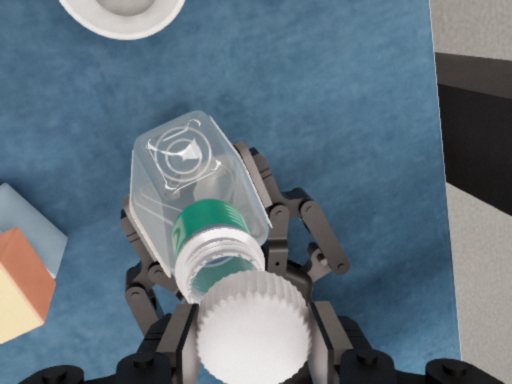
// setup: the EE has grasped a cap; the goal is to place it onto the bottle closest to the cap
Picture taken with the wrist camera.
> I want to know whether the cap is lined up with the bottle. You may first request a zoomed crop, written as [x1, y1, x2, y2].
[150, 184, 350, 384]
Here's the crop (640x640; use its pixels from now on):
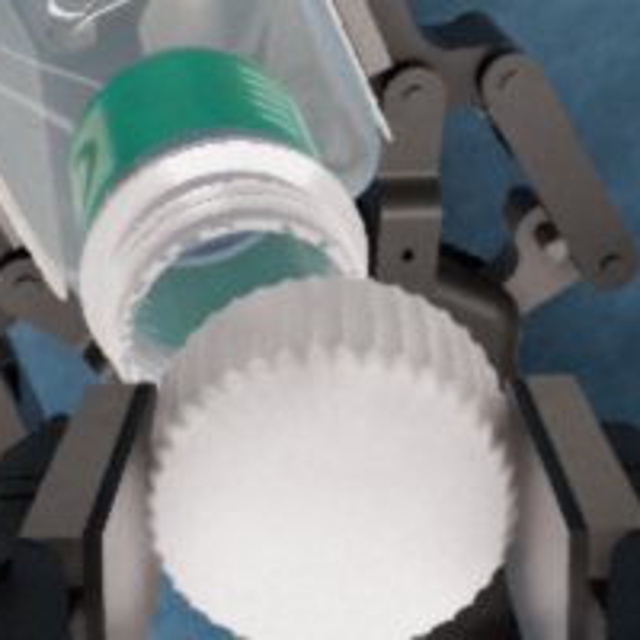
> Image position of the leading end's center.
[329, 427]
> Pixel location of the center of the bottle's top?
[246, 332]
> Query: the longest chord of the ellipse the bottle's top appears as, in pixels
255 px
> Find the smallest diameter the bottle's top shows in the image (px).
212 px
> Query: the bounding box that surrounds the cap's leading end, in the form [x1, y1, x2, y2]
[153, 272, 506, 570]
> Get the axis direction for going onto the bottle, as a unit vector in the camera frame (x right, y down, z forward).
[-0.24, -0.34, 0.91]
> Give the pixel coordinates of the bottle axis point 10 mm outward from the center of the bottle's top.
[262, 379]
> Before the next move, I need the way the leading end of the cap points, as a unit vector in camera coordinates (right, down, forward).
[-0.01, -0.35, 0.94]
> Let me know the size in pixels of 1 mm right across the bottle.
8.4
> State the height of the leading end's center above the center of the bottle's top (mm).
25.5 mm
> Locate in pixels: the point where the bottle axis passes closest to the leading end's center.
[290, 461]
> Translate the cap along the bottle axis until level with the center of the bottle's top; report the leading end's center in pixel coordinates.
[280, 302]
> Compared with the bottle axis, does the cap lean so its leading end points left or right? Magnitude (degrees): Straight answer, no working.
Right, 12°
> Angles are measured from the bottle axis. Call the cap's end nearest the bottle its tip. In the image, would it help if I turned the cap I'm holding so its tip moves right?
No
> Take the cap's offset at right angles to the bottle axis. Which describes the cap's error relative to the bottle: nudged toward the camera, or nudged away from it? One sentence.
It's nudged toward the camera.
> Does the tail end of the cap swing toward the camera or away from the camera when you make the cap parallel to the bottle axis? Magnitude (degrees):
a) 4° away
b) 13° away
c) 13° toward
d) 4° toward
a
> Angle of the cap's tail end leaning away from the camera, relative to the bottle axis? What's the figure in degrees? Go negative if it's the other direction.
-4
